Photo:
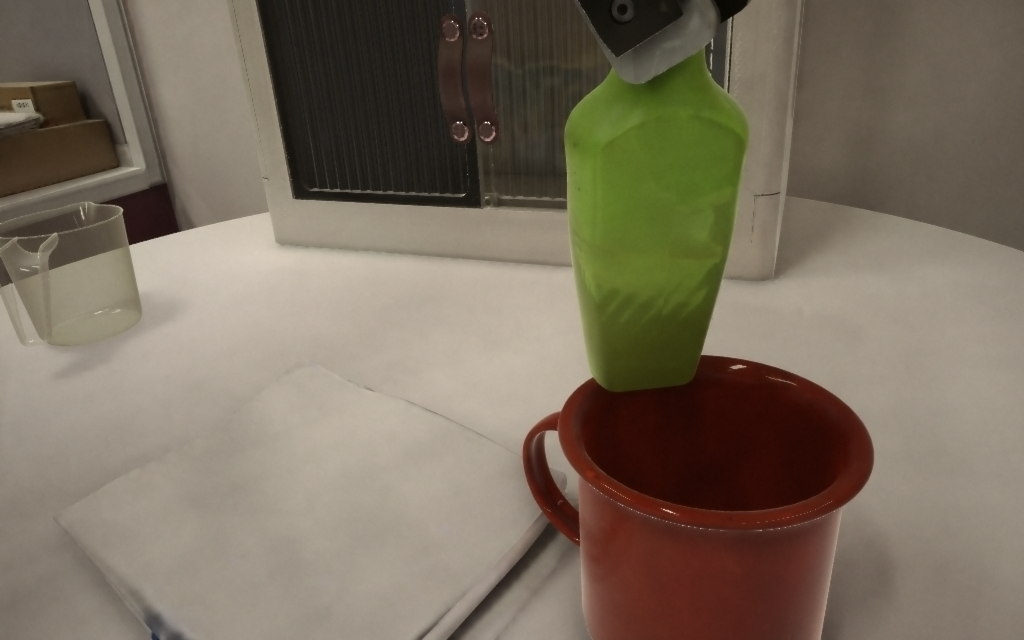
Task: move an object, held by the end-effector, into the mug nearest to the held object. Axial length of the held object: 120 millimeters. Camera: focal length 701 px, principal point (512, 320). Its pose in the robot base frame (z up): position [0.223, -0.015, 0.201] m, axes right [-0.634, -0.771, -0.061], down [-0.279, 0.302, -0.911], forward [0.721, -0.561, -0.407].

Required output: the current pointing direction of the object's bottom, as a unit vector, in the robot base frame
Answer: [0.20, -0.18, -0.96]
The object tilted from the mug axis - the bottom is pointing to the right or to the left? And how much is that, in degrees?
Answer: 3 deg left
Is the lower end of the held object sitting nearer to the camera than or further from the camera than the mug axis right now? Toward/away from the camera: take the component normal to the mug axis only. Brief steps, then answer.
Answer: Bottom at (641, 363), mug at (707, 420)
Gap along the axis ≈ 14.8 mm
Pushed straight in, it lands at (640, 404)
Its miss has a component of 11.5 px further from the camera
Scale that way ≈ 1.69 px/mm
Offset = 11.5 / 1.69 = 6.8 mm
Answer: Further
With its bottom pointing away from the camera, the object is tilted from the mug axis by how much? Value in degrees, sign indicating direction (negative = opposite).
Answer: 15
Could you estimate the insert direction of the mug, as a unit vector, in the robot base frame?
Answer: [0.00, 0.00, -1.00]
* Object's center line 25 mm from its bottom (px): (645, 300)
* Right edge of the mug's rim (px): (855, 430)
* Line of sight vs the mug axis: 58 deg
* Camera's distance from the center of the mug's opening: 22.4 cm
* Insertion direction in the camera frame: [0.06, 0.91, 0.41]
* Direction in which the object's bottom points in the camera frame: [0.07, 0.77, 0.64]
